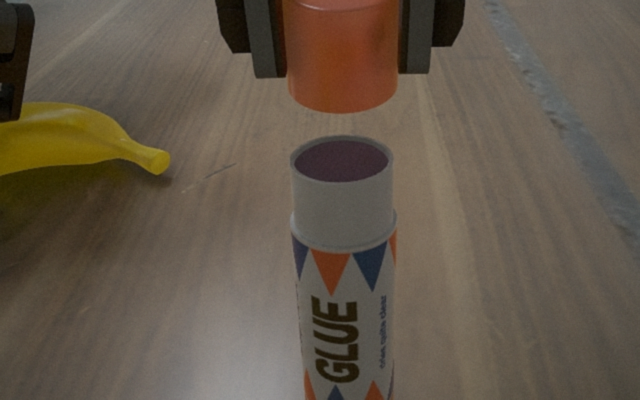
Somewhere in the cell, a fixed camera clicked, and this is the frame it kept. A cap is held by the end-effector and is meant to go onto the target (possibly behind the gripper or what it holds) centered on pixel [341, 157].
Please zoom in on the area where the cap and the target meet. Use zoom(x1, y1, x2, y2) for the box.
zoom(220, 0, 560, 340)
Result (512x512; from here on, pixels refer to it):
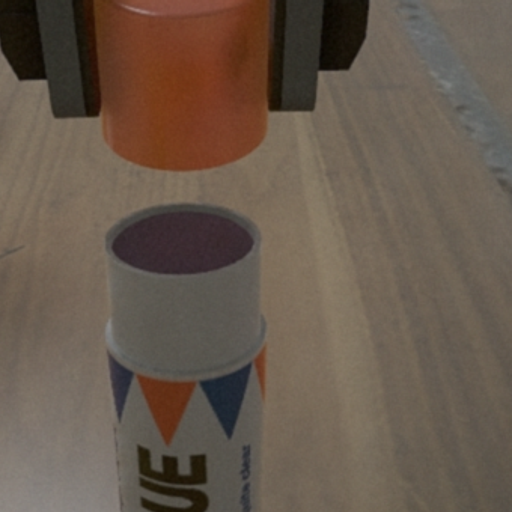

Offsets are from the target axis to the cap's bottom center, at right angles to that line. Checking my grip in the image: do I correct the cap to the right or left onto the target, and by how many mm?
Left, 0.9 mm

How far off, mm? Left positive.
-0.9 mm

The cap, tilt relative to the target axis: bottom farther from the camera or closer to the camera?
farther

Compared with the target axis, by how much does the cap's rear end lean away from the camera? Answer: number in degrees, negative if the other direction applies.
-8

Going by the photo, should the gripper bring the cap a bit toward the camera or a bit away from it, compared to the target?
A bit toward the camera, 15.8 mm.

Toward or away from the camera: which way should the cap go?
Toward the camera

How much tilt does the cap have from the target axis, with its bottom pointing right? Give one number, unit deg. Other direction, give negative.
0

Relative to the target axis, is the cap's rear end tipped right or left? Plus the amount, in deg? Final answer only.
0°

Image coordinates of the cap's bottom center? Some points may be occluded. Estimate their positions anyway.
(184, 126)

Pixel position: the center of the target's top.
(182, 236)

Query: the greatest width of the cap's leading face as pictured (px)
165

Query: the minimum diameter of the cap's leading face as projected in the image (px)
84

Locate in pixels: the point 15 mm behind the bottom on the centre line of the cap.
(182, 41)

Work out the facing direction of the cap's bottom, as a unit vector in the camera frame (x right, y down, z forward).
[0.05, 0.76, 0.65]

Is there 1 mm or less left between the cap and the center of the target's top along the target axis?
no

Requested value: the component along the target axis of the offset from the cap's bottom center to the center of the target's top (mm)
12.0

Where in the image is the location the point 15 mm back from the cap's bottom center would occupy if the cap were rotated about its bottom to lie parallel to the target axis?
(182, 36)

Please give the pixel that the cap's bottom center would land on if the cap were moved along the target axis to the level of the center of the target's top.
(186, 192)
